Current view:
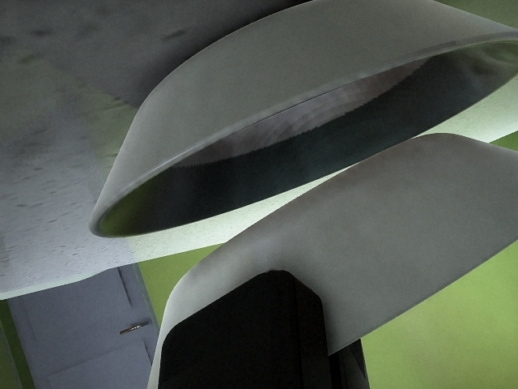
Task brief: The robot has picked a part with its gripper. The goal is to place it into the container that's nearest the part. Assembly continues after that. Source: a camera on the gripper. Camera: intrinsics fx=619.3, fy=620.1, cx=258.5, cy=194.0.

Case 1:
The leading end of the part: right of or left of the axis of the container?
left

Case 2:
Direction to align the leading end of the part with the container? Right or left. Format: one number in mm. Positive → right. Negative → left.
5.9

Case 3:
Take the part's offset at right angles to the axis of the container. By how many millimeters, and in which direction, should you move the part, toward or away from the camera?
5.1 mm away from the camera

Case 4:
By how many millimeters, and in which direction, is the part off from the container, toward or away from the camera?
5.1 mm toward the camera

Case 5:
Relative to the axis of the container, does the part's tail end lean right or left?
right

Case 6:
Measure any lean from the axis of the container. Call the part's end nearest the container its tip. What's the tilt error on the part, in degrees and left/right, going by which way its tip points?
9° left
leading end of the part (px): [302, 207]
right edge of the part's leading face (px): [434, 130]
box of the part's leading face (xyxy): [169, 126, 435, 282]
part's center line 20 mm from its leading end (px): [357, 300]
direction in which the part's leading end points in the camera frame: [-0.50, -0.86, 0.13]
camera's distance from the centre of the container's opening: 12.4 cm
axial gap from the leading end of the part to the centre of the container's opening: 9.8 mm
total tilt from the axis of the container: 9°
